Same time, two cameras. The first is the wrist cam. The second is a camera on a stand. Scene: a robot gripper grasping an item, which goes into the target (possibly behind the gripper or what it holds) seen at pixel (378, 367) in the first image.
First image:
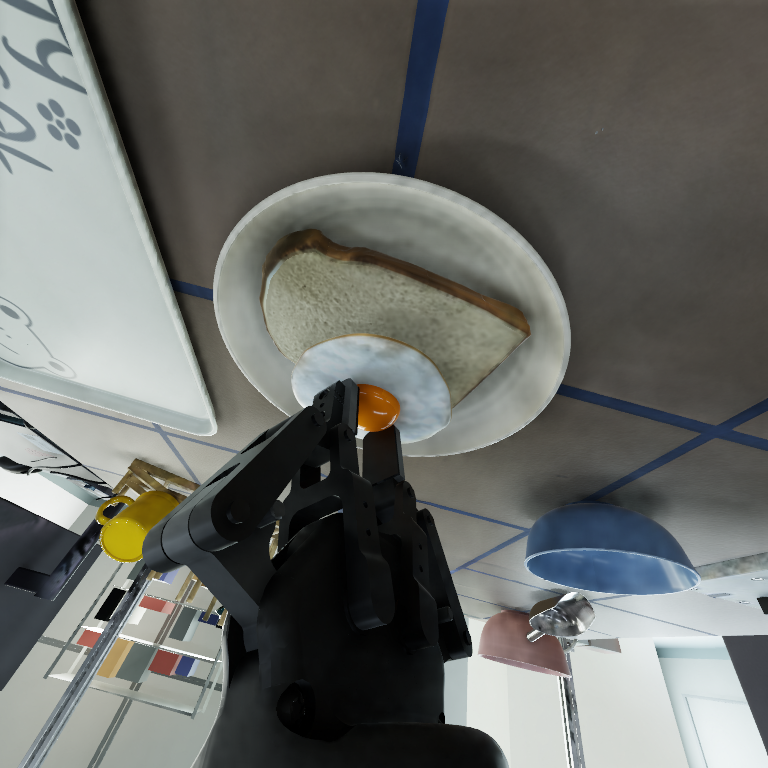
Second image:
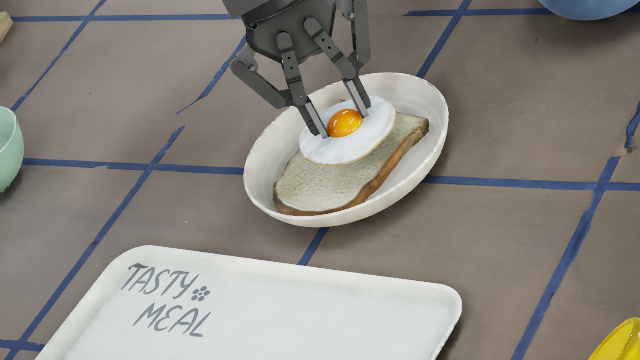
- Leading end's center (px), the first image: [372, 395]
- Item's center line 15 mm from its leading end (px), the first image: [366, 415]
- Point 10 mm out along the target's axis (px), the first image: [375, 380]
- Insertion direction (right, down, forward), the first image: [0.20, -0.73, 0.65]
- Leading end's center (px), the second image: [349, 132]
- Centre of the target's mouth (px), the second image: [343, 143]
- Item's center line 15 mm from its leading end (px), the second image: [343, 119]
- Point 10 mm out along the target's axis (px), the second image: [340, 135]
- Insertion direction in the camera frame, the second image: [0.36, 0.73, 0.58]
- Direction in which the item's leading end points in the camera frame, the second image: [0.37, 0.74, 0.56]
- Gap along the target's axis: 13.1 mm
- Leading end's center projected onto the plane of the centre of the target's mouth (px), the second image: [354, 143]
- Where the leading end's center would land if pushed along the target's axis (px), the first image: [376, 379]
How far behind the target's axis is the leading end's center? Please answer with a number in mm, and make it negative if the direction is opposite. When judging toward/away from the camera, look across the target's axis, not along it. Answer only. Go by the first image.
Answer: 10.9
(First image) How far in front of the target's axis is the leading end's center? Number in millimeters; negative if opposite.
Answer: -10.9
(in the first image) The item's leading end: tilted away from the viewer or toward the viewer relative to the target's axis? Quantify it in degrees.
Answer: Away, 1.3°
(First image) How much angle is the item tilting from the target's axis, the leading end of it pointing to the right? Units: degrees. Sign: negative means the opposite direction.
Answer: -0.2
